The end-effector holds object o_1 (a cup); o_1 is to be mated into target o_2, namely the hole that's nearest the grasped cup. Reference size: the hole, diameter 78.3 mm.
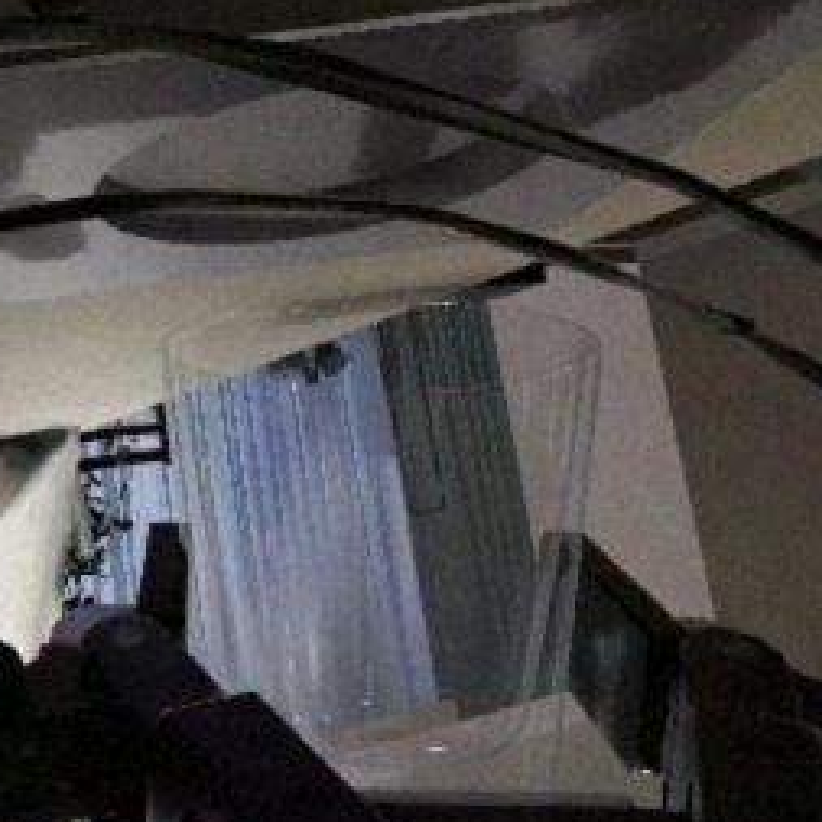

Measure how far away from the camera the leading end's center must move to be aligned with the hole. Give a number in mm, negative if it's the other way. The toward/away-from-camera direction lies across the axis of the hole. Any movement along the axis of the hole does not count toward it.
-15
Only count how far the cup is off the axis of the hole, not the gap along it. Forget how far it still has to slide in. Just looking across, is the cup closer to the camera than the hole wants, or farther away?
farther away
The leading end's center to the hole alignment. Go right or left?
left
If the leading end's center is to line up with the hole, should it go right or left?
left
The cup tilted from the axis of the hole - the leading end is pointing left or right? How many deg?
9° right
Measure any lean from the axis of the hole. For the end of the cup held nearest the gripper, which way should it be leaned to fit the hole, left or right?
right
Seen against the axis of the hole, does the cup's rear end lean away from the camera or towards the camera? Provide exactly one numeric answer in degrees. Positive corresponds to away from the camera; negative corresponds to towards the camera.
-6
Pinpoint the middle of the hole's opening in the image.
[324, 179]
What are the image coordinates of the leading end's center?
[370, 354]
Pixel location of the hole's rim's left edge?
[103, 220]
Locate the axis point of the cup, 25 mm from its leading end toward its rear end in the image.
[371, 496]
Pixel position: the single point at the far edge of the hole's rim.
[334, 233]
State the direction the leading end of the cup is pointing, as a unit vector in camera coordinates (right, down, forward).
[0.04, -0.97, 0.24]
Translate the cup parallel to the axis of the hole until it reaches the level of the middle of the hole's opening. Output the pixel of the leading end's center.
[345, 199]
